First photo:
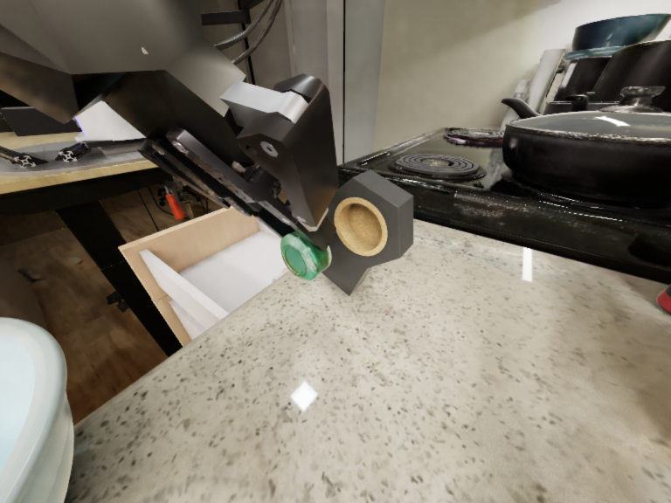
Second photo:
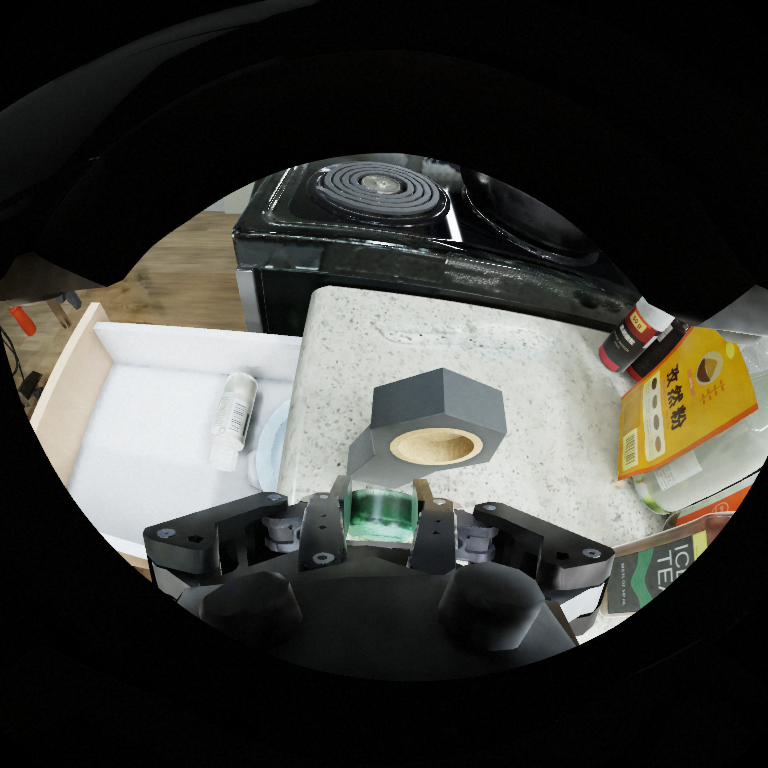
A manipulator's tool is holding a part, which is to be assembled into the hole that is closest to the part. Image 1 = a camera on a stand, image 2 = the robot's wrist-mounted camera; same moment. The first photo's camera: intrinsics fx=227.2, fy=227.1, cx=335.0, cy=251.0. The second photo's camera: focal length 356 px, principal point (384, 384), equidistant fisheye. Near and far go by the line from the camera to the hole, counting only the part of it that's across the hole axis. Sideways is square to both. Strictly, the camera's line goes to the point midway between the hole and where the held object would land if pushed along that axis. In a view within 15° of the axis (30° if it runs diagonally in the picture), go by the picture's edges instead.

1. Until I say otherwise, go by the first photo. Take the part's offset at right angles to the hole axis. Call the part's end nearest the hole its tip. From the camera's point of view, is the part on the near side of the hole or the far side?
The far side.
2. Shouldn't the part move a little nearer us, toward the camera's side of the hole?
Yes
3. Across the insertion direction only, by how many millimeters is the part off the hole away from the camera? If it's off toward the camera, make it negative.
+29.3 mm
